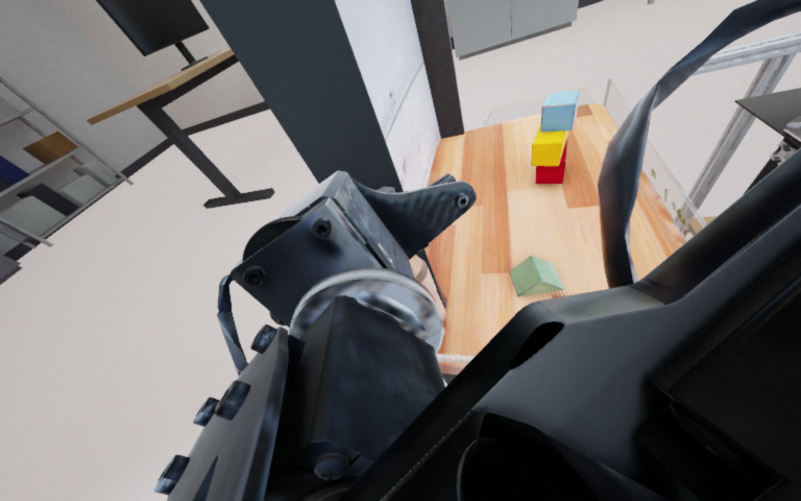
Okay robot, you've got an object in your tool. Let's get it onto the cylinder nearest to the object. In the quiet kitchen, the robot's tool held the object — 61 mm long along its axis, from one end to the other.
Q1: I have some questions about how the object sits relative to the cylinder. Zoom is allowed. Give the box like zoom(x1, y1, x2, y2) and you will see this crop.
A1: zoom(370, 240, 480, 350)
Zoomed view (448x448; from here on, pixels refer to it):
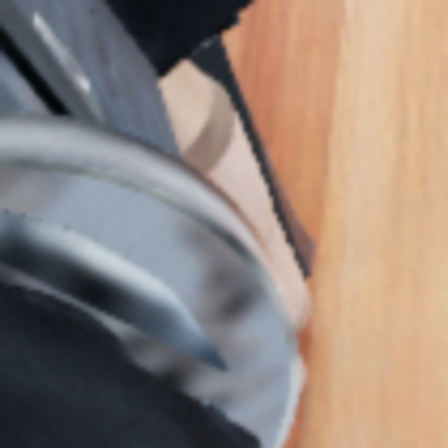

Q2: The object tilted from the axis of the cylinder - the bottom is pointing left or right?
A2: right

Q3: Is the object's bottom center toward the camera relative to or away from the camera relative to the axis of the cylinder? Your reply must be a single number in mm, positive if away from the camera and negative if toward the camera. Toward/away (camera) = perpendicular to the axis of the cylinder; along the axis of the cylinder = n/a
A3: -0.2

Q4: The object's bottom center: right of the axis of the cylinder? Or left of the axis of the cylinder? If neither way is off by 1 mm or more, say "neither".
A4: neither

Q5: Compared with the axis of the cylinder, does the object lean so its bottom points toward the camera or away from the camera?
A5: toward

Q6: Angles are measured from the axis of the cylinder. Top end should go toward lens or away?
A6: toward
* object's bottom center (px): [150, 121]
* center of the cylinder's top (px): [156, 131]
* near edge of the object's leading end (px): [169, 164]
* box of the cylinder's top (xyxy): [80, 68, 235, 200]
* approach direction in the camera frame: [0.31, 0.64, 0.71]
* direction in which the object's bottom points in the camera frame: [0.49, 0.66, 0.57]
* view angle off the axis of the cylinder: 40.2°
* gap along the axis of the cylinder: 3.4 mm
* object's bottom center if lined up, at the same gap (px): [150, 120]
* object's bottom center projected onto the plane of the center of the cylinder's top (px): [156, 132]
